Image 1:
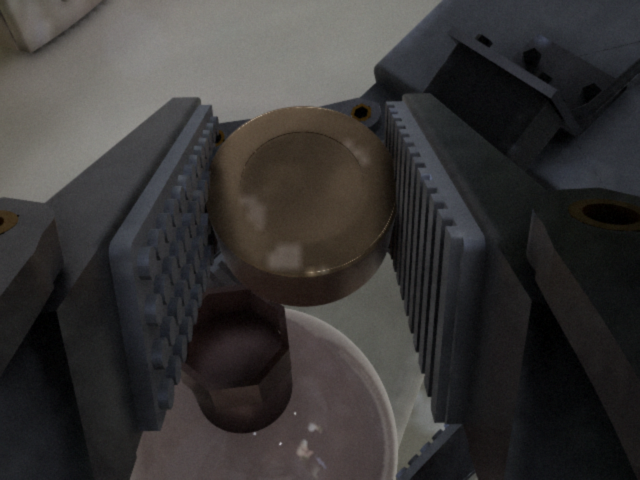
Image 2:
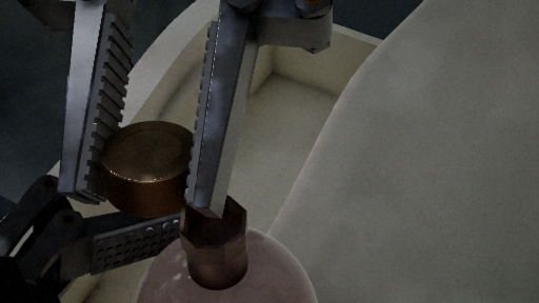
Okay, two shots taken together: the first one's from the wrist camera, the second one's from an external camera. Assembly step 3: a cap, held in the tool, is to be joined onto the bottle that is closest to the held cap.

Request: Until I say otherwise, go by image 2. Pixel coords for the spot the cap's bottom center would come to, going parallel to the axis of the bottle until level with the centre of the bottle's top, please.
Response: [163, 233]
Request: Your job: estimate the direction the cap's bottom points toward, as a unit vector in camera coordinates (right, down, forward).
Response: [-0.02, 0.78, 0.62]
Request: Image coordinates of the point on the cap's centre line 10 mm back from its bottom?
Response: [151, 160]
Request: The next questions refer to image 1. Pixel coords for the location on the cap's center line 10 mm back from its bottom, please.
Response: [302, 198]
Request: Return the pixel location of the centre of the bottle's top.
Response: [230, 334]
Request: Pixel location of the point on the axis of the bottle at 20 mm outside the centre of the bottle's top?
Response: [216, 281]
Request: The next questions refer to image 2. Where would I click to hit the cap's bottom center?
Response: [153, 185]
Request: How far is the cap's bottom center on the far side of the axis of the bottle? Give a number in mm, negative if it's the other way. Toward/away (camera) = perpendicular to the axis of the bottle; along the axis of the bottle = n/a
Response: -2
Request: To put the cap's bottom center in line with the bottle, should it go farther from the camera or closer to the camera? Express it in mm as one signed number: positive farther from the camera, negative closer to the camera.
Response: 2
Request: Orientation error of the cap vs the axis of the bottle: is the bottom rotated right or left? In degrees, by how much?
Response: Left, 3 degrees
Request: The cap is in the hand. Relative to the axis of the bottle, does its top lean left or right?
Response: Right
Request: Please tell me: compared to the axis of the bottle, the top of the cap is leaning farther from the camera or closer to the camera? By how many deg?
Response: Farther, 10 degrees
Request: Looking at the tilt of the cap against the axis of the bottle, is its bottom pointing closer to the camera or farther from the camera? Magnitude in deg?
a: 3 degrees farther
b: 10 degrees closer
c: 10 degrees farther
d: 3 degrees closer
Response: b
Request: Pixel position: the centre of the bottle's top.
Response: [212, 221]
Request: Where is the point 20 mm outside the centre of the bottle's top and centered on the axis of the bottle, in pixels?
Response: [208, 183]
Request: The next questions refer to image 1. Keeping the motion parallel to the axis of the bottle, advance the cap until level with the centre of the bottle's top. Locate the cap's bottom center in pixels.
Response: [308, 299]
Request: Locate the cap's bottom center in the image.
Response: [304, 226]
